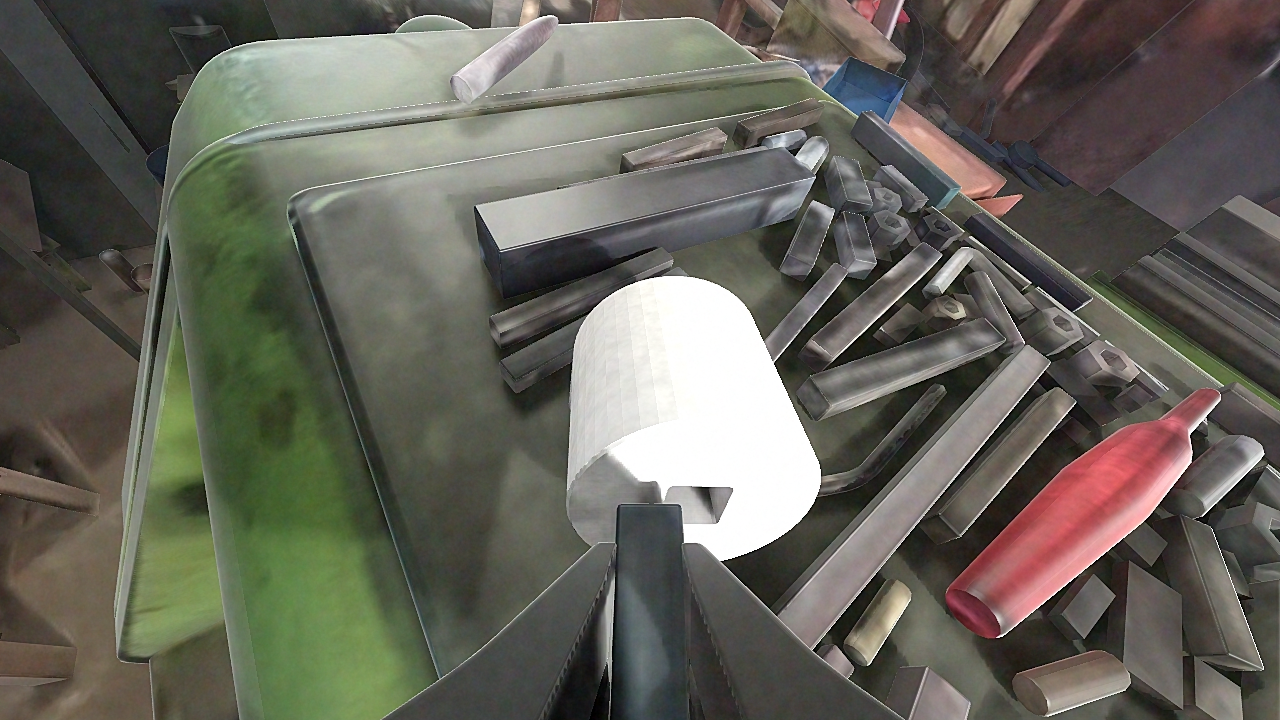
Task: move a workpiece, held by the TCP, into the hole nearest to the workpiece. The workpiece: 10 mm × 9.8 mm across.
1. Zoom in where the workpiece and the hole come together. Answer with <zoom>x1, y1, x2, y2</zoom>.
<zoom>410, 290, 840, 720</zoom>
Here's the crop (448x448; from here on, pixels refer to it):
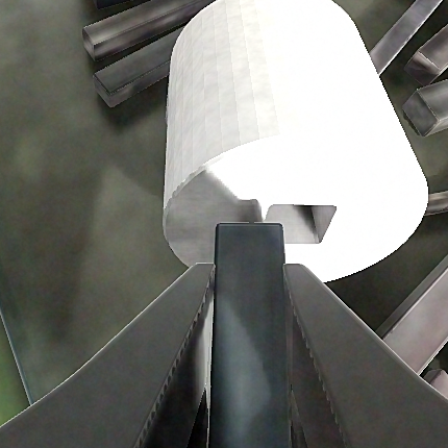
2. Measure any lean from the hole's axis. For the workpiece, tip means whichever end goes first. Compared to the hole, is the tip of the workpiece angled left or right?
Right.
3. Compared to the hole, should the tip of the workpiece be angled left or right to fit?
Left.
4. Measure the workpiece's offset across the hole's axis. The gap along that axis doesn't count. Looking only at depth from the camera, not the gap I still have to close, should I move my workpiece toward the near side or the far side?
Toward the far side.
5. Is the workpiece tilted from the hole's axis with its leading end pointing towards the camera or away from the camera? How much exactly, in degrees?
towards, 12°
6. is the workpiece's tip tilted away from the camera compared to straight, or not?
no
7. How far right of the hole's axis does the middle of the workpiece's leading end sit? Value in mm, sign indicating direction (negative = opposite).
-7.5
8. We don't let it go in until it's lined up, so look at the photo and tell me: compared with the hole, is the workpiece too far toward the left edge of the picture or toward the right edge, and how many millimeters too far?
Toward the left edge, 7.5 mm
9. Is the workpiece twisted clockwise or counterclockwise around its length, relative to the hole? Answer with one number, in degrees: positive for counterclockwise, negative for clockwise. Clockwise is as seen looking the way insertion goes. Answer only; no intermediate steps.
10
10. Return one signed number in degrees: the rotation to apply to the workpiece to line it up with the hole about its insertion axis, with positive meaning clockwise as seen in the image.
10
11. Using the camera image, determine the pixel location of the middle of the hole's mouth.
(296, 225)
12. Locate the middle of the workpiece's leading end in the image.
(249, 232)
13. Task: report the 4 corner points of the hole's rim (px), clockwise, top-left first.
(269, 203), (338, 205), (320, 244), (257, 243)
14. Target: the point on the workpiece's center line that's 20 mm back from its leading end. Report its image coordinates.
(250, 391)
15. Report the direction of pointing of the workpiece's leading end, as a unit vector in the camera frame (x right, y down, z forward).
[0.01, -0.80, 0.60]
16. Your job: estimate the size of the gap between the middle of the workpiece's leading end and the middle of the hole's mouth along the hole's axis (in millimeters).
3.8 mm
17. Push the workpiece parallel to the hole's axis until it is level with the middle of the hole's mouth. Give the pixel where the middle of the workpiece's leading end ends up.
(247, 211)
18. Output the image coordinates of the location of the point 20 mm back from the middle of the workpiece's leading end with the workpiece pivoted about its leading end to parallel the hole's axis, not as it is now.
(265, 382)
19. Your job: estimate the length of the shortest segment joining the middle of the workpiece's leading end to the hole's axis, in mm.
9.5 mm
